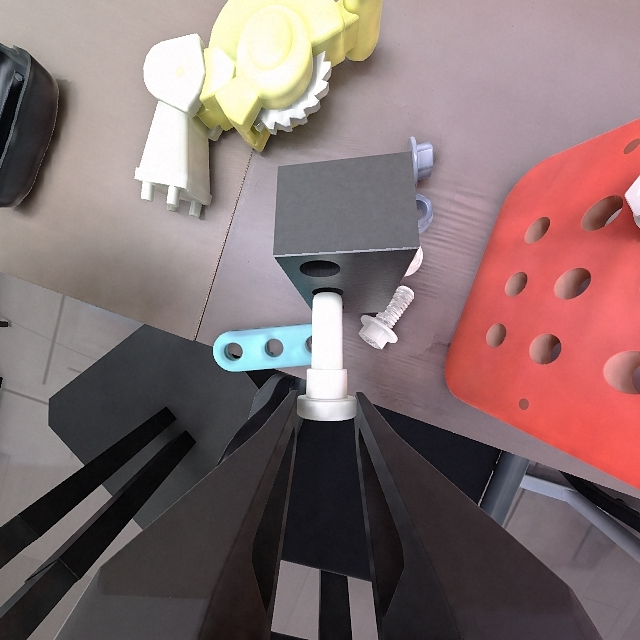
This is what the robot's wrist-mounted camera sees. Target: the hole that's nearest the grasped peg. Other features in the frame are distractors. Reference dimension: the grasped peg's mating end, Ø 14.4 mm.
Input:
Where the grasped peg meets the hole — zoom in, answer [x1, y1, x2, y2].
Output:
[240, 230, 410, 400]
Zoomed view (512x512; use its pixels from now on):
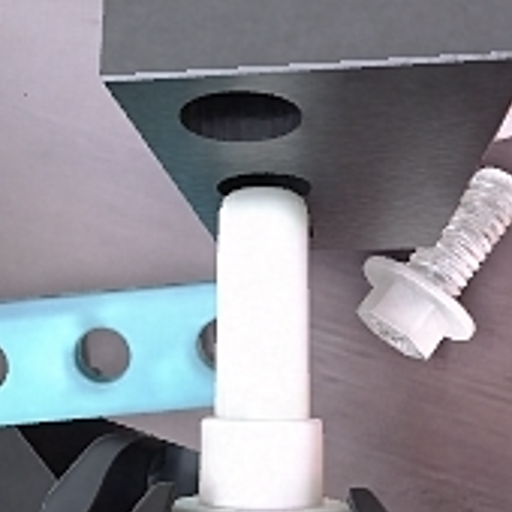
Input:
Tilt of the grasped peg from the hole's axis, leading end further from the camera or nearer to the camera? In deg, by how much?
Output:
0.7° nearer
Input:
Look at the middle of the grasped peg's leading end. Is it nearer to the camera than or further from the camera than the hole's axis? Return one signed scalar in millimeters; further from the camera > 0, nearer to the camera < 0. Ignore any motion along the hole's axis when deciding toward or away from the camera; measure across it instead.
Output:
-0.4
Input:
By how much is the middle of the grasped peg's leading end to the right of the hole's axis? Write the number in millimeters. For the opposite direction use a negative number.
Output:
-0.1
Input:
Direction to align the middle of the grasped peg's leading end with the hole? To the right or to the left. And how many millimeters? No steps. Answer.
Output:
0.1 mm right
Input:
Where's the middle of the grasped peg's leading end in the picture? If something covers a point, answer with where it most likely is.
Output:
(263, 196)
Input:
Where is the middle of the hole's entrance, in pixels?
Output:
(264, 188)
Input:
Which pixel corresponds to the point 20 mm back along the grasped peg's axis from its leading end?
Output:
(262, 317)
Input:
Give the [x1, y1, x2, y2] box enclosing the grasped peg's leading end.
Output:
[222, 183, 304, 208]
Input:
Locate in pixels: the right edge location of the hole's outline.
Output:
(312, 188)
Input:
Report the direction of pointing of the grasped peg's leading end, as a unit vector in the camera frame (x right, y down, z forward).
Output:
[0.01, -0.98, 0.19]
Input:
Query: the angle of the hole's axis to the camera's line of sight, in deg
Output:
71.5
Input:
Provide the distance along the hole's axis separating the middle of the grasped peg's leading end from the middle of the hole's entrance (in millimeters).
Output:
1.4
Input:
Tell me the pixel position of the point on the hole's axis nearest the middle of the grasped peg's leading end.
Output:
(264, 197)
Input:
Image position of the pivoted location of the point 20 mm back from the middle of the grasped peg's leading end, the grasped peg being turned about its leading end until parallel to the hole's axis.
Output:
(263, 317)
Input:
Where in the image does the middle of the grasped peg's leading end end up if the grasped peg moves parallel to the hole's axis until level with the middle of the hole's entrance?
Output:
(263, 188)
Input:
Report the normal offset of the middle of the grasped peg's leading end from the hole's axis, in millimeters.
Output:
0.4
